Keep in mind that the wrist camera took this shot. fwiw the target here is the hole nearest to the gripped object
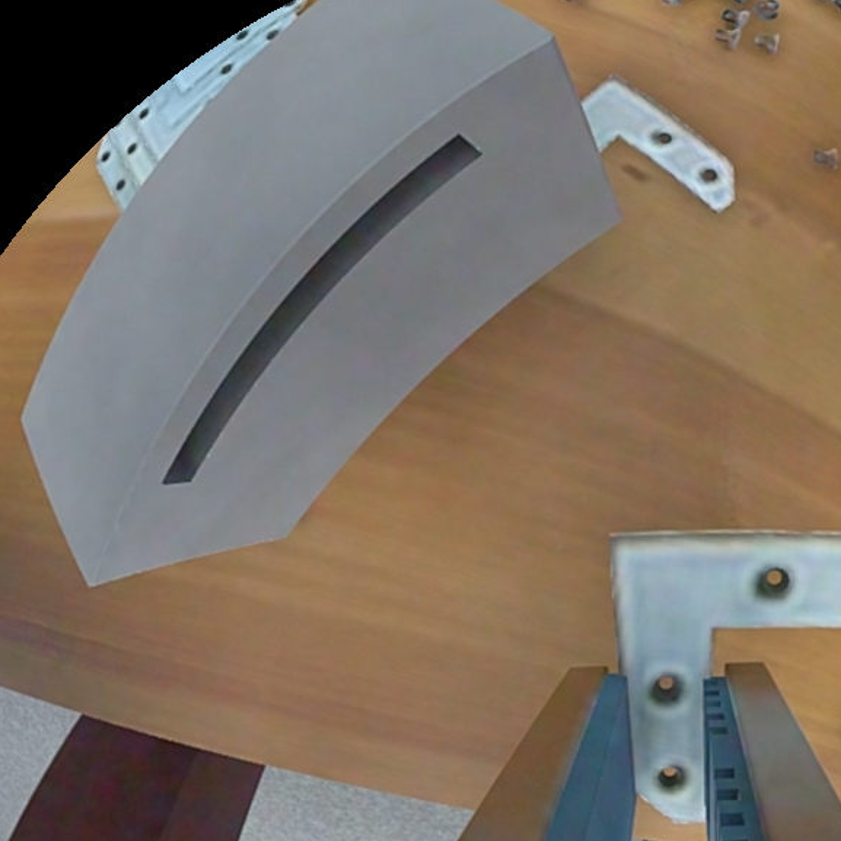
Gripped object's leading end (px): (609, 534)
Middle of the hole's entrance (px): (291, 314)
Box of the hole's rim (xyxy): [159, 129, 483, 485]

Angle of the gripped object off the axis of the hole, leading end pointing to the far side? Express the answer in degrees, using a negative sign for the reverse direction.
-2

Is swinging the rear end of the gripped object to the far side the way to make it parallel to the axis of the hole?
No
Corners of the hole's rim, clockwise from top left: (463, 129), (483, 154), (190, 482), (159, 485)
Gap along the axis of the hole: 43.0 mm

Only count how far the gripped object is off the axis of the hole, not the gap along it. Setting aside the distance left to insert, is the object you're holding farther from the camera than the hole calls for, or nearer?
Farther
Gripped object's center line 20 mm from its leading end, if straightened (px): (699, 653)

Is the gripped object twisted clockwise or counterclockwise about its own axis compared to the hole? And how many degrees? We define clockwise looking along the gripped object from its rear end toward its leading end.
1° counterclockwise
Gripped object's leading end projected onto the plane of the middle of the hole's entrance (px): (429, 311)
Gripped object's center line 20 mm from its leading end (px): (719, 633)

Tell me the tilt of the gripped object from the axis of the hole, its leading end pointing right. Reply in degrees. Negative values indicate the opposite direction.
-11

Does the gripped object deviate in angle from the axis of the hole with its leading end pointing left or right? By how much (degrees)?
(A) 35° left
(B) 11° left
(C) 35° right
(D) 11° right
B
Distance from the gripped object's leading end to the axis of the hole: 24.1 mm
